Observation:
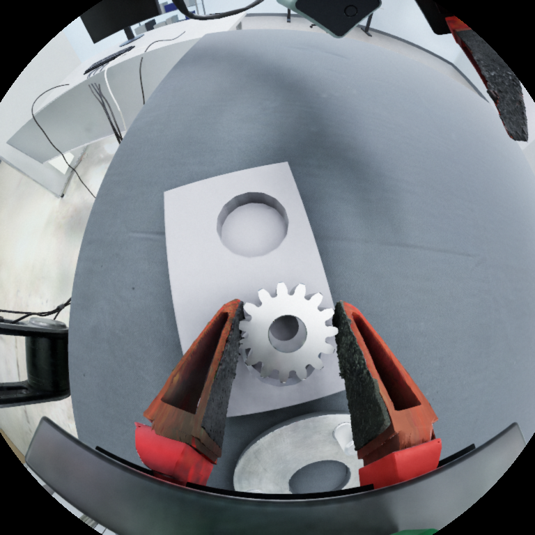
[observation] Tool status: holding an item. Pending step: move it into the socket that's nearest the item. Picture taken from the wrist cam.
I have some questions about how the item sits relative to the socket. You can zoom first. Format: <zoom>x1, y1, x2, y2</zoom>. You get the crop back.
<zoom>170, 180, 380, 390</zoom>
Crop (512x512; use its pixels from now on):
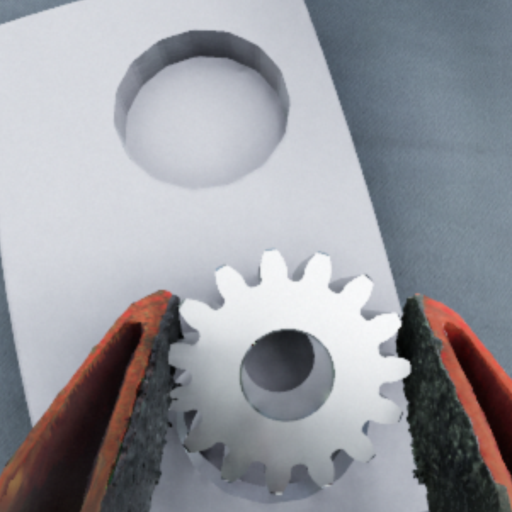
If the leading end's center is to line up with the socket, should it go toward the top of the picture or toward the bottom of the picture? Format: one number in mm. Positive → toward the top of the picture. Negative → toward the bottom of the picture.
-13
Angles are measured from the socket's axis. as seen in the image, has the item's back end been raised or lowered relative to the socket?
it's been lowered.
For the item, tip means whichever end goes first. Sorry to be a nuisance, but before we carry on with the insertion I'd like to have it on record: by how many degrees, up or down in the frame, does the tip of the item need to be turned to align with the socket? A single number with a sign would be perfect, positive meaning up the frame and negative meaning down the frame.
-4°
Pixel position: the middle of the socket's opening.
[274, 411]
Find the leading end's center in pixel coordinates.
[278, 357]
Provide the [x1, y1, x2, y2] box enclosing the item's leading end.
[179, 258, 377, 452]
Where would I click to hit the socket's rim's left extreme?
[174, 410]
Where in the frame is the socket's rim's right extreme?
[371, 407]
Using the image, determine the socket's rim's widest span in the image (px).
196 px
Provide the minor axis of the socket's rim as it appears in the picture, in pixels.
187 px
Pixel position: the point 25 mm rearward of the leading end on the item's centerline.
[287, 375]
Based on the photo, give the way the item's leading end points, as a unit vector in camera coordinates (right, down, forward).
[0.02, 0.15, 0.99]
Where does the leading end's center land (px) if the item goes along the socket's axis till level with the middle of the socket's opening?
[275, 355]
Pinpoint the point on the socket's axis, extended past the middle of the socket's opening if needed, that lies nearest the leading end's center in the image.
[277, 419]
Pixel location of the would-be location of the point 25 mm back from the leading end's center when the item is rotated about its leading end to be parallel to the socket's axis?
[288, 363]
